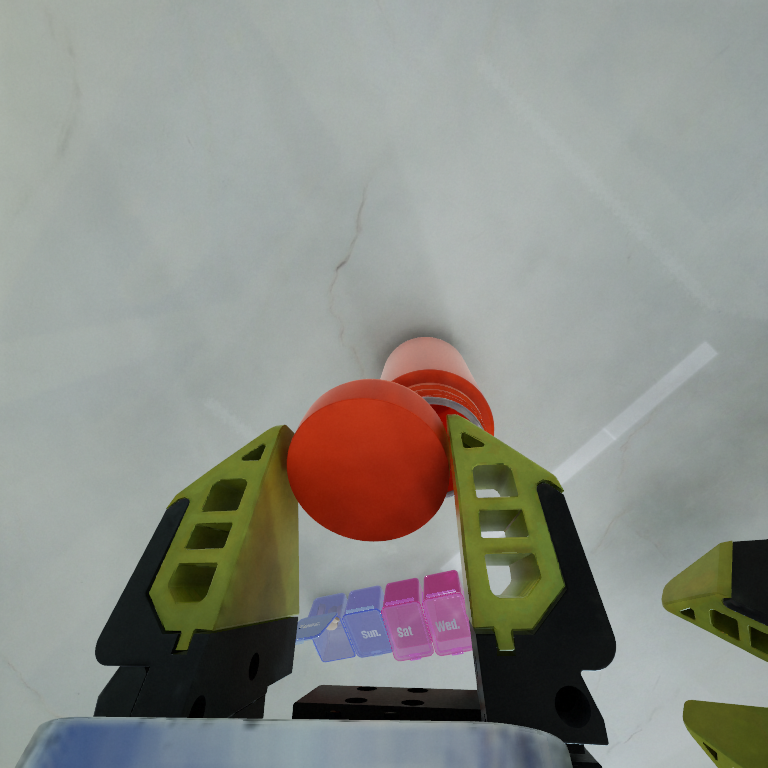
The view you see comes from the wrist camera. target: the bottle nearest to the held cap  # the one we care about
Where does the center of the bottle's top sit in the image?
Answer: (430, 451)
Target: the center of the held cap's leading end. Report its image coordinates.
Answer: (373, 446)
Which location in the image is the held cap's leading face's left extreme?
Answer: (303, 440)
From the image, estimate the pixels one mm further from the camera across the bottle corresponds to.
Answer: 2.5
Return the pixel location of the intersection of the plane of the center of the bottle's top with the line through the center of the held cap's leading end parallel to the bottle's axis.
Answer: (376, 437)
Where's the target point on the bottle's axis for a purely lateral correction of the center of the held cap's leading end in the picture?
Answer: (431, 461)
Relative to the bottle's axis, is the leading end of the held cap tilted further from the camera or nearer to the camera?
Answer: Nearer
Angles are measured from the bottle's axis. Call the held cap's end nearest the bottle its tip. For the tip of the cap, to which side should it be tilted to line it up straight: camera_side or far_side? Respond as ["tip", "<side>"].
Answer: ["tip", "far_side"]
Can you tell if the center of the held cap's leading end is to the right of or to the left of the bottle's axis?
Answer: Left
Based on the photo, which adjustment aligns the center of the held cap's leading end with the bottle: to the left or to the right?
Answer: Right
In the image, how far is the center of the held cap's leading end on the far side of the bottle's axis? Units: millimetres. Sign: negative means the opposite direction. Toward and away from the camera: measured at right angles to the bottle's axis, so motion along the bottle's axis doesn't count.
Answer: -4
